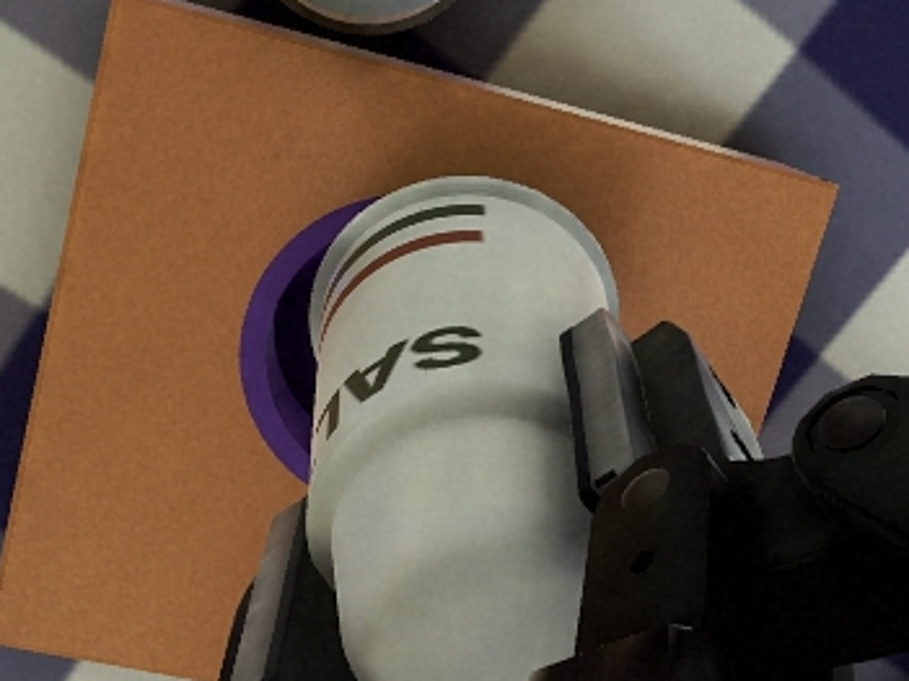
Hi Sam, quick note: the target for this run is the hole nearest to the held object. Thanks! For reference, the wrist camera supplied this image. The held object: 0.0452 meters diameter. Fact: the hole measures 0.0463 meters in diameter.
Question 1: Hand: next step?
Tilt the held object's back end 2.6° right and 15.0° up in the image, pivoting on its leading end. Move the held object 7.9 mm left and 12.2 mm down in the image. Then guide it straight in.
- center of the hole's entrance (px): (408, 359)
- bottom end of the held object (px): (464, 314)
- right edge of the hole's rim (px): (547, 355)
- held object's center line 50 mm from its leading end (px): (478, 522)
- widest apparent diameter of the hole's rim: 282 px
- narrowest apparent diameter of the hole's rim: 269 px
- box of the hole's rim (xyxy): [266, 220, 547, 491]
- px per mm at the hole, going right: 6.1
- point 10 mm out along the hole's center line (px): (410, 376)
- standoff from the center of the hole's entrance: 20.7 mm
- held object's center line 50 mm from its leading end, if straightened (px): (499, 418)
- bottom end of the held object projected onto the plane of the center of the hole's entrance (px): (455, 285)
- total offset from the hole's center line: 14.5 mm
